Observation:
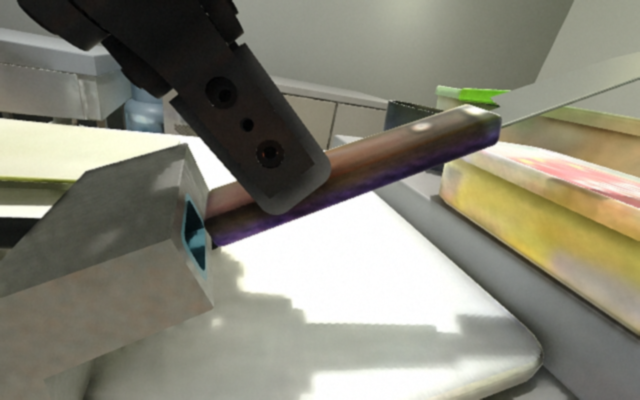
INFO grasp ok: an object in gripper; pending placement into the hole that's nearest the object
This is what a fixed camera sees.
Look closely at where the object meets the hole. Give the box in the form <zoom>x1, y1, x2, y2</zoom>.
<zoom>140, 50, 470, 380</zoom>
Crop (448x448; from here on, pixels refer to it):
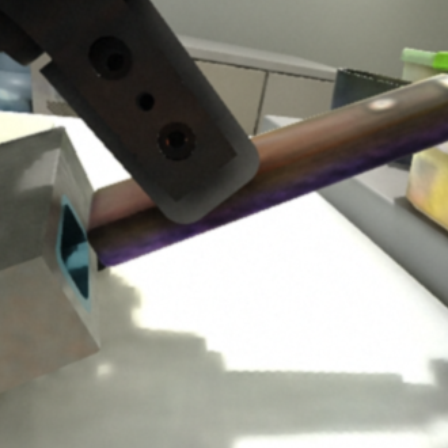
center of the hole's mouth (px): (76, 248)
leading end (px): (95, 228)
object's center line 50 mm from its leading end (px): (294, 158)
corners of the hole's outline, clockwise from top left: (65, 199), (88, 242), (88, 306), (59, 257)
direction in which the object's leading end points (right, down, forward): [-0.94, 0.34, -0.09]
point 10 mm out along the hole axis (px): (126, 230)
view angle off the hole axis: 77°
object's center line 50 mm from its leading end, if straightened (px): (288, 162)
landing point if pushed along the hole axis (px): (85, 232)
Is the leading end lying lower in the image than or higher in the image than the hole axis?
higher
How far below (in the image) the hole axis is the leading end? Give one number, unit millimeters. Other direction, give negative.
-2.6
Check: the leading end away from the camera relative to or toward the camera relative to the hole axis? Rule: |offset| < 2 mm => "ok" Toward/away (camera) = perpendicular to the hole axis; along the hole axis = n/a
away
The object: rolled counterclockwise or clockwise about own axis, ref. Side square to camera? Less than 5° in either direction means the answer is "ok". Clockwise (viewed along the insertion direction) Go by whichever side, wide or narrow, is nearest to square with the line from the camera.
counterclockwise
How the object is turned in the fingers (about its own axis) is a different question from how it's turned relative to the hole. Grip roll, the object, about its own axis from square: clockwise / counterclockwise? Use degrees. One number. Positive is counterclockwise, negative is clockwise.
20
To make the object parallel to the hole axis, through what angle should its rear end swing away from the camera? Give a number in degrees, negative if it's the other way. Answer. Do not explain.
6
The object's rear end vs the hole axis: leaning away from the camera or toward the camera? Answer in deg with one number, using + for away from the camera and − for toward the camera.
-6
